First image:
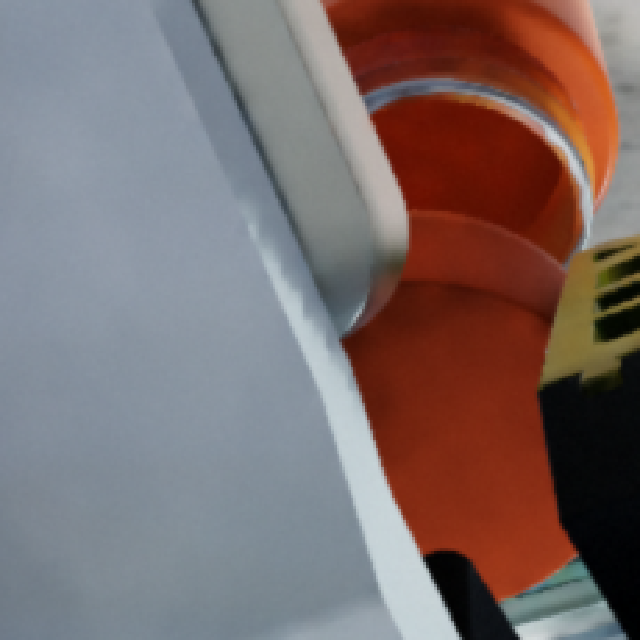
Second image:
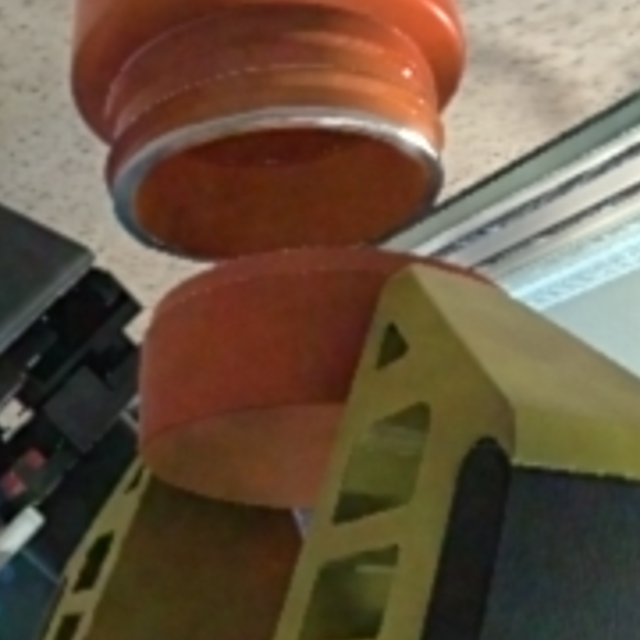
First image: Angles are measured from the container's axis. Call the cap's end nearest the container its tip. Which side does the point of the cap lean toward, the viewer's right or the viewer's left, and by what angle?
The viewer's right, 2°
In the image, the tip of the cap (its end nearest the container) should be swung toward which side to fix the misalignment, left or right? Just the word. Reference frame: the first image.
left
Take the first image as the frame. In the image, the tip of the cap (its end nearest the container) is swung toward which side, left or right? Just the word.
right
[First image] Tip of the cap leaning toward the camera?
No
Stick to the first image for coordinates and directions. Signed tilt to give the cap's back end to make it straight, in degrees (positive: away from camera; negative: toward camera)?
+8°
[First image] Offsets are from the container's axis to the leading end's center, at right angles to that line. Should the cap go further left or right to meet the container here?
right
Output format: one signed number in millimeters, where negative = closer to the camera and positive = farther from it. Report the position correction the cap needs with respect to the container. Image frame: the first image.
-16
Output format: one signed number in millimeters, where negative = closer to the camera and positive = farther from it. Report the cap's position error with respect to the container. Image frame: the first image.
16
